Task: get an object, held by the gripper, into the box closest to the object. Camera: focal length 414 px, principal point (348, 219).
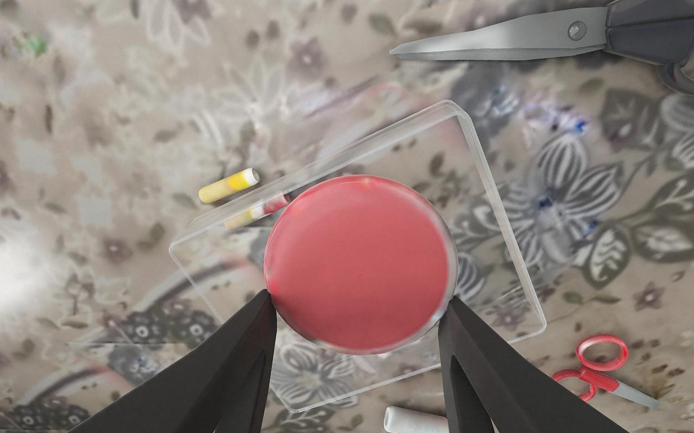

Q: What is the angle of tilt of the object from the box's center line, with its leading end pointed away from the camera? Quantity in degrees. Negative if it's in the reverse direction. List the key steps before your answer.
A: If it were straight, the object would be seen about 31° from end-on
It's seen about 24° from end-on
Its back end leans 31 - 24 = 7° closer to the camera, so its leading end points farther from the camera
So: 7

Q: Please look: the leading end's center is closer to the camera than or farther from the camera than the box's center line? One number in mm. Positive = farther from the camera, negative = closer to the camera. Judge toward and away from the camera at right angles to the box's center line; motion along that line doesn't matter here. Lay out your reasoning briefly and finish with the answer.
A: Leading end at (360, 265), box at (362, 290)
Gap along the axis ≈ 26.2 mm
Pushed straight in, it lands at (361, 221)
Its miss has a component of 68.6 px closer to the camera
Scale that way ≈ 2.66 px/mm
Offset = 68.6 / 2.66 = 25.8 mm
So: -25.8
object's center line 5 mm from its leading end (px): (360, 273)
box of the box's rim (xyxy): [167, 110, 546, 412]
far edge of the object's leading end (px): (358, 345)
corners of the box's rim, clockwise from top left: (167, 248), (464, 110), (546, 330), (292, 412)
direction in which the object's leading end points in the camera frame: [0.04, -0.30, 0.95]
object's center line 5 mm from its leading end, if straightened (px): (360, 276)
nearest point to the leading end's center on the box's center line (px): (360, 344)
